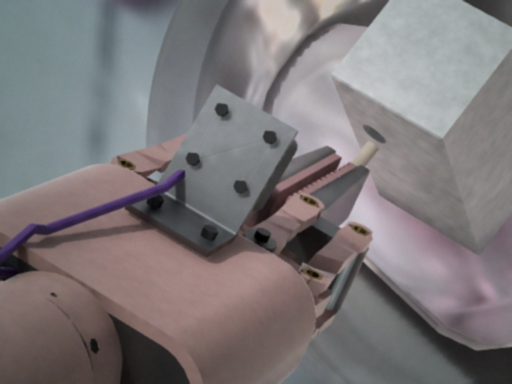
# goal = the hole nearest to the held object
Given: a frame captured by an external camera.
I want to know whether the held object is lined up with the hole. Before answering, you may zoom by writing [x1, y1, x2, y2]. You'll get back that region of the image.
[330, 90, 430, 190]
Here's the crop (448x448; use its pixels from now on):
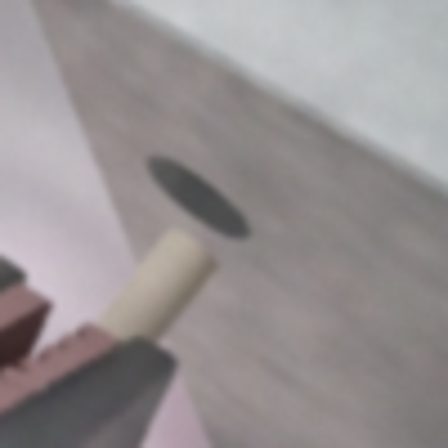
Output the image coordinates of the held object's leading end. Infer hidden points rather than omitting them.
(193, 248)
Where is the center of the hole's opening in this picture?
(197, 197)
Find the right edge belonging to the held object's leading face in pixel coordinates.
(217, 267)
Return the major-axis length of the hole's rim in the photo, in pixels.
129 px
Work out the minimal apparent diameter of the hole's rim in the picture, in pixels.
36 px
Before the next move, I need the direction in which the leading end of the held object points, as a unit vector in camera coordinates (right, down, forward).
[0.61, -0.76, 0.22]
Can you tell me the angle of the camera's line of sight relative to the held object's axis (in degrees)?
75°
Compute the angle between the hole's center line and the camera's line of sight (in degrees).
74°
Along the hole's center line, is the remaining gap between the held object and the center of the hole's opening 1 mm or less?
no
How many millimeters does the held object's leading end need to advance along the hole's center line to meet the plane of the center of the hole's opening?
6.0 mm
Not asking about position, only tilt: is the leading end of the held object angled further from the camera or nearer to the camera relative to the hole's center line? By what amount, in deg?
0°
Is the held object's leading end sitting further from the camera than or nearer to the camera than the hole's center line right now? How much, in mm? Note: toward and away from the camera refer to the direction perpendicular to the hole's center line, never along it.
nearer, 8.6 mm
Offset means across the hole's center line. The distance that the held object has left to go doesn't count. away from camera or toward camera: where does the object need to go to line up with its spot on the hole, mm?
away from camera, 8.6 mm
